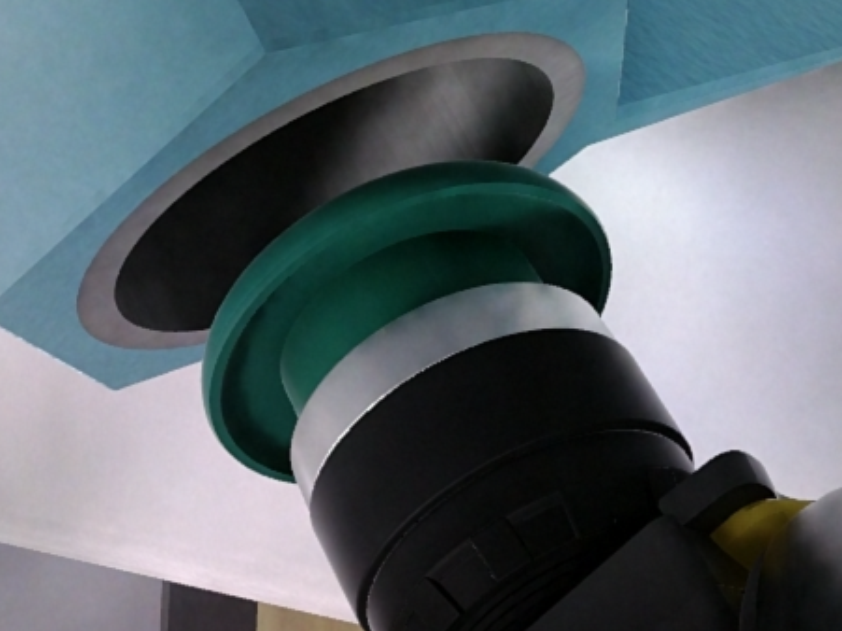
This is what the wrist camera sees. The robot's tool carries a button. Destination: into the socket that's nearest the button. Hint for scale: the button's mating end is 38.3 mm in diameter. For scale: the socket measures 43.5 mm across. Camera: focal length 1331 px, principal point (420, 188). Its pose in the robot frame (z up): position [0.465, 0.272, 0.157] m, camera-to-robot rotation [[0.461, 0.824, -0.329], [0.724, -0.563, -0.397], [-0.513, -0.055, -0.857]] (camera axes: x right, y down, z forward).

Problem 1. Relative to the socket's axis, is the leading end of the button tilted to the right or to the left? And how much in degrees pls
0°
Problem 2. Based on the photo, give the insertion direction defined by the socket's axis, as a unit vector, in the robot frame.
[-1.00, 0.00, 0.00]
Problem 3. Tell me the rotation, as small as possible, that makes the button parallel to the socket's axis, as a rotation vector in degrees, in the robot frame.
[0, 19, -10]
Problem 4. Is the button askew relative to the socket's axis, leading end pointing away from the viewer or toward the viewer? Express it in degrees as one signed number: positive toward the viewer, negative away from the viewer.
-21
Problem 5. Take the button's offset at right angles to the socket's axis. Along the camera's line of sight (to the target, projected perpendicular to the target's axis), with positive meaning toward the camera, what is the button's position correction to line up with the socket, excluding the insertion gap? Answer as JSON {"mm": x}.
{"mm": 2.5}
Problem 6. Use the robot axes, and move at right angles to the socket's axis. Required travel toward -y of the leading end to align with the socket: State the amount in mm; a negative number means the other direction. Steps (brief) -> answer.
Move to the right ≈ 0.0 mm, along [0.00, 0.88, -0.48]
Move away from the viewer ≈ -2.5 mm, along [0.00, -0.48, -0.88]
y: 0.0 × 0.88 + -2.5 × -0.48 = 1.2 mm
Answer: -1.2
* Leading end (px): (392, 299)
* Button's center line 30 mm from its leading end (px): (542, 581)
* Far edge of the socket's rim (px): (376, 268)
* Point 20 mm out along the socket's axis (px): (446, 400)
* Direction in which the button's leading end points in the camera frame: [-0.39, -0.65, 0.65]
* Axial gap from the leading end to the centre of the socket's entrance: 9.1 mm
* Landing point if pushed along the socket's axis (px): (347, 214)
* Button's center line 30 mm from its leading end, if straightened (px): (557, 608)
